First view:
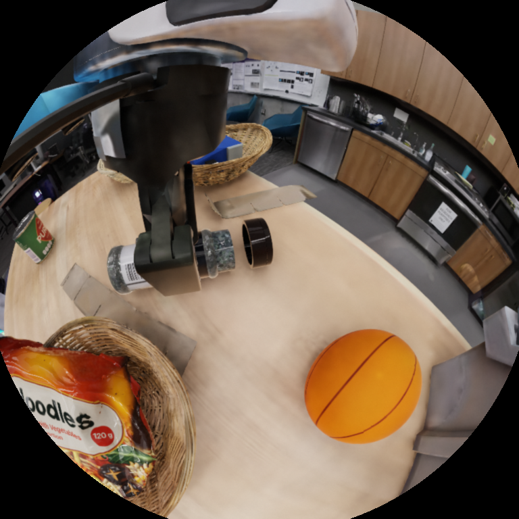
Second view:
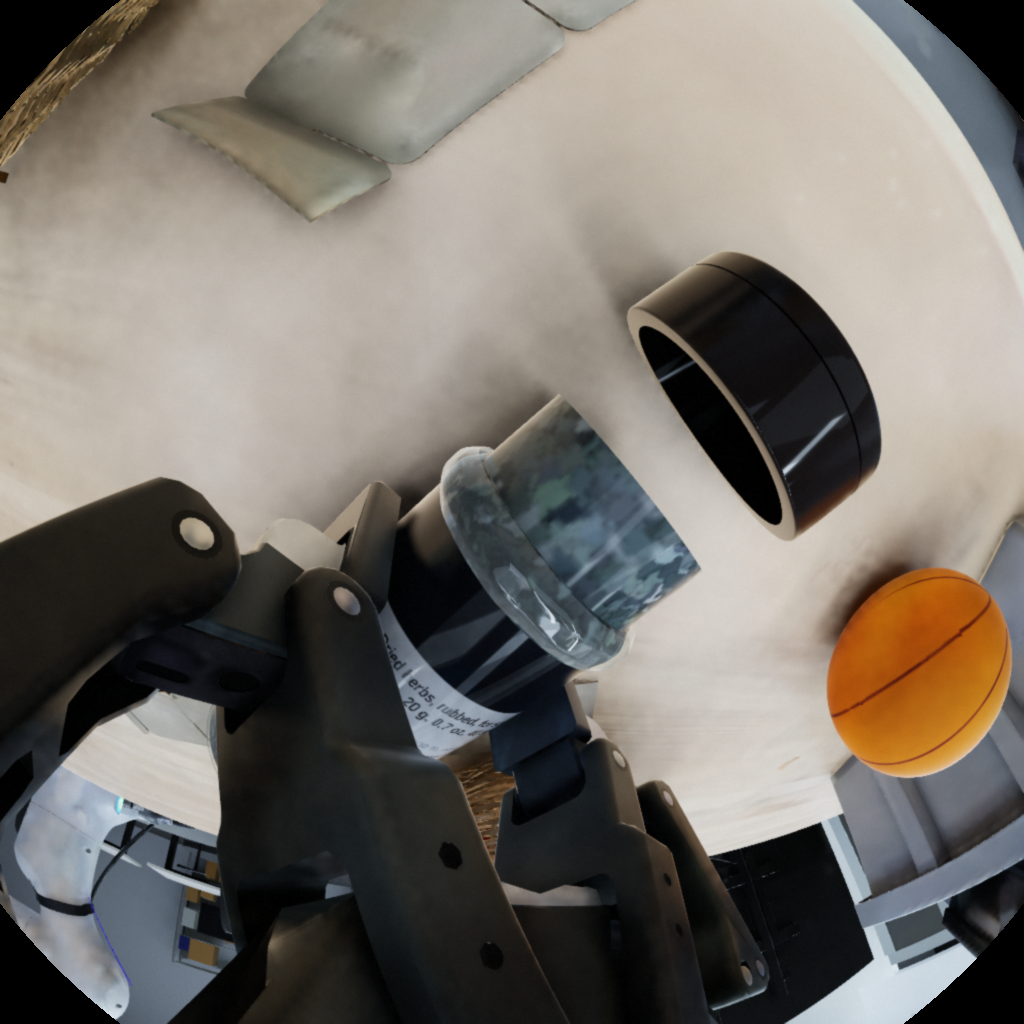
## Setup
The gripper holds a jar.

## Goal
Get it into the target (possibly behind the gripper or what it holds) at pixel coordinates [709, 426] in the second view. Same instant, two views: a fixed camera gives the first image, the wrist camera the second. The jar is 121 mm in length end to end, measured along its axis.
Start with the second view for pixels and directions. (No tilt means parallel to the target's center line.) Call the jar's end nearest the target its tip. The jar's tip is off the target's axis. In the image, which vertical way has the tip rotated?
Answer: Up
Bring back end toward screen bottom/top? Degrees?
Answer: Toward screen top, 4°
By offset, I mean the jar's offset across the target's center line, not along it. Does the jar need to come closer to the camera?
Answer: Yes.
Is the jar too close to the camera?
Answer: No.
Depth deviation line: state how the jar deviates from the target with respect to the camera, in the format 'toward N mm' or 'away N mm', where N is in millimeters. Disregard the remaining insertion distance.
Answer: away 2 mm
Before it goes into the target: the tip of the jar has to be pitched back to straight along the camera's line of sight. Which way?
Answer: Toward the lens
